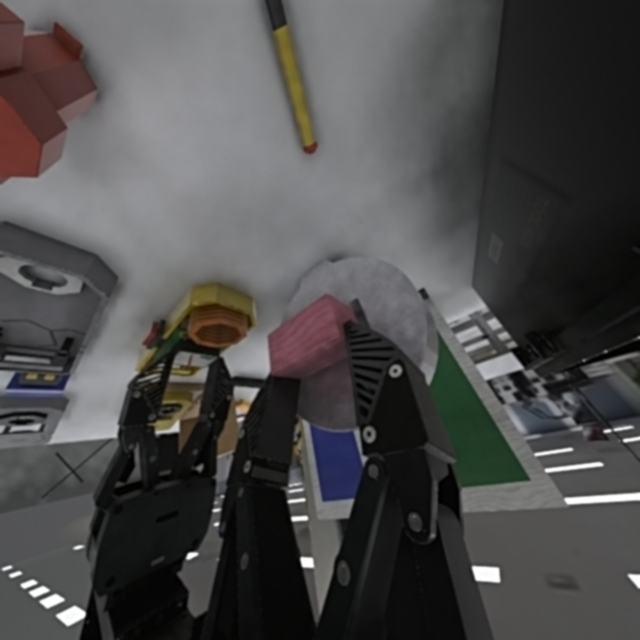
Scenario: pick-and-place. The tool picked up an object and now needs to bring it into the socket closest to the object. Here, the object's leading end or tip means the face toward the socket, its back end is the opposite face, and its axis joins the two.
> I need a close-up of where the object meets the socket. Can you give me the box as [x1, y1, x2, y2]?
[280, 270, 420, 410]
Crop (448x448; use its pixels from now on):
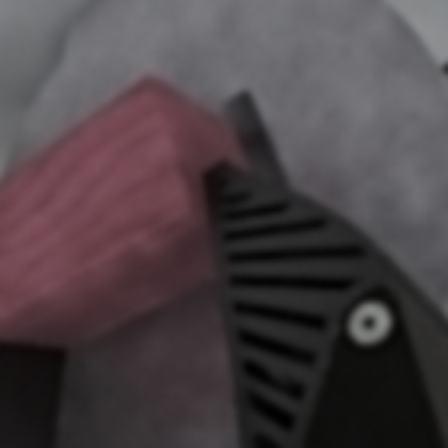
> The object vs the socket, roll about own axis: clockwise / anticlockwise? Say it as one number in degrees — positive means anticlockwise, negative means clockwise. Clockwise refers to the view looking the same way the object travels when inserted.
0
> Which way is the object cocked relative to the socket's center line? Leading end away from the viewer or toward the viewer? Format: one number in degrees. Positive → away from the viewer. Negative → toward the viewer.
0
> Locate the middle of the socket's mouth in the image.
(164, 204)
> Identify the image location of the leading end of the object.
(149, 240)
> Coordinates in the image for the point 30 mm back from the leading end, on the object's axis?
(66, 212)
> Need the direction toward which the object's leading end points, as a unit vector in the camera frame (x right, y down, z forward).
[0.63, 0.29, 0.72]
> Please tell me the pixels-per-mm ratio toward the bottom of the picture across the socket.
3.8
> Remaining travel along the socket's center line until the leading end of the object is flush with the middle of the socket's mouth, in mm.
3.3 mm
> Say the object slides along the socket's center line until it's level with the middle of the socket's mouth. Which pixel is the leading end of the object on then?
(156, 243)
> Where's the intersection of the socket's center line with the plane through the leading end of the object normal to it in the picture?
(157, 201)
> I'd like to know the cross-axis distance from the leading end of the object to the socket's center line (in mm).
10.2 mm
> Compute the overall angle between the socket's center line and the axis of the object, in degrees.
1 degree
